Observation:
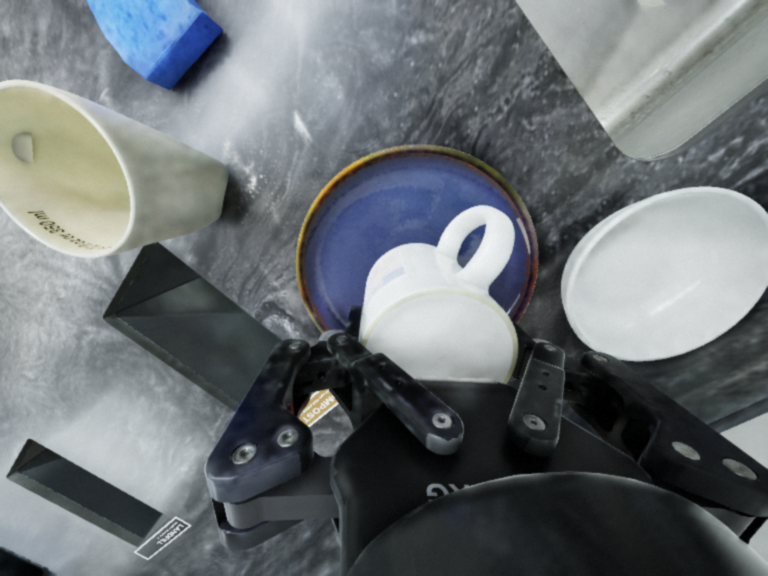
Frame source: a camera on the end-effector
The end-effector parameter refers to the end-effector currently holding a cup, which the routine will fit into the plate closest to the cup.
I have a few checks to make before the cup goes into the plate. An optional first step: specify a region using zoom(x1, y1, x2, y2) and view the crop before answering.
zoom(190, 60, 630, 500)
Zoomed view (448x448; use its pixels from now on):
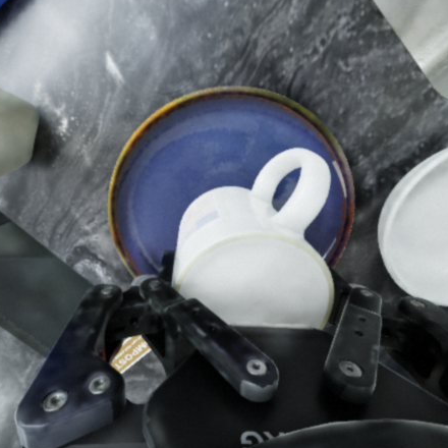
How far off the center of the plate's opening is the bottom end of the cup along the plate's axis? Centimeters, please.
Unclear from this far: about 1 to 3.5 cm. A closer look would settle it.
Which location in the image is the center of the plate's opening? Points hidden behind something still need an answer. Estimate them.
(226, 223)
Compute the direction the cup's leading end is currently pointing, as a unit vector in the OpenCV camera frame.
[-0.02, -0.37, 0.93]
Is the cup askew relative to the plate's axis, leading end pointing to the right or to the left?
left
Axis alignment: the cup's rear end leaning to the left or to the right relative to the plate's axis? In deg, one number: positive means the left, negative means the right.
-5
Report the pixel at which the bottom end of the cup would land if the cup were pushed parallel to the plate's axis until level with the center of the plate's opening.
(227, 224)
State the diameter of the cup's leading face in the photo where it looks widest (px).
99
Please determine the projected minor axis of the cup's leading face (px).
90
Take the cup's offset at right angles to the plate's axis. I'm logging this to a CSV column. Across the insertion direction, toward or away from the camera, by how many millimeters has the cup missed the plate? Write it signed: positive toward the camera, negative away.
-2
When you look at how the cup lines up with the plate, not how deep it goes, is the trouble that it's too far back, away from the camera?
Yes
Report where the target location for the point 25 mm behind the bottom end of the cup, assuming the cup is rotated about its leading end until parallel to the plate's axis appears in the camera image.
(229, 247)
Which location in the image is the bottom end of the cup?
(228, 234)
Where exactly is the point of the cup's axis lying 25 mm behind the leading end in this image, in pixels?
(232, 247)
